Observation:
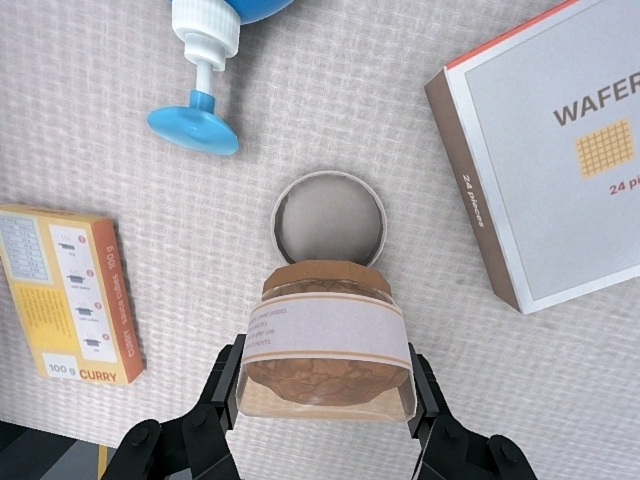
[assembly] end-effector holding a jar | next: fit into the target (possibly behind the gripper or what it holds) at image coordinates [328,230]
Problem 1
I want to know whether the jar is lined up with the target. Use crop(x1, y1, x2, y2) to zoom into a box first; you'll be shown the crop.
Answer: crop(150, 120, 500, 470)
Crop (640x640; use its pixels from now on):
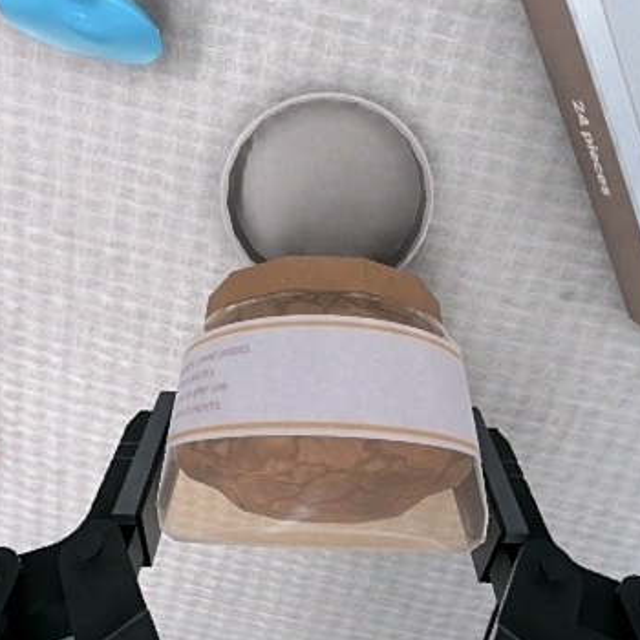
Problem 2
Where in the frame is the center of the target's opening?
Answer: (325,201)
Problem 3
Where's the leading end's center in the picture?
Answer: (322,313)
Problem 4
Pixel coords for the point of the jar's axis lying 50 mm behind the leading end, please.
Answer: (320,485)
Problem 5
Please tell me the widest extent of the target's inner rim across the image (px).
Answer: 200 px
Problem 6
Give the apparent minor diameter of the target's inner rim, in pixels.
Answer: 193 px
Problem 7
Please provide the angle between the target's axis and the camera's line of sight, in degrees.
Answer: 13 degrees
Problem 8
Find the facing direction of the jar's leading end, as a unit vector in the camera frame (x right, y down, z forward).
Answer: [0.03, -0.81, 0.59]
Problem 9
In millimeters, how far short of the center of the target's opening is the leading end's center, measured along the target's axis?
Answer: Can't tell exactly from nearly end-on: about 27 to 45 mm. A side view would settle it.
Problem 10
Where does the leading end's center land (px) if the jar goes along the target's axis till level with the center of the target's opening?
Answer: (324,276)
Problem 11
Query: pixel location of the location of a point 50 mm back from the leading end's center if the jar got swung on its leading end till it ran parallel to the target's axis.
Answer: (318,415)
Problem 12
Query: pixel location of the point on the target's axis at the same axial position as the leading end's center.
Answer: (324,223)
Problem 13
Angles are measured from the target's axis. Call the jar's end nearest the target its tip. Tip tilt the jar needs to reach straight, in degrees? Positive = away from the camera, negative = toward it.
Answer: +39°
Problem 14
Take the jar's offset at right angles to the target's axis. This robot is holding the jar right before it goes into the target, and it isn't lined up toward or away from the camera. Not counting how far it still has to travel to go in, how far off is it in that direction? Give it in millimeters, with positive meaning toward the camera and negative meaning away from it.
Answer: -31.3 mm
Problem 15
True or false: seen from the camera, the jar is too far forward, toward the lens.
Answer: False
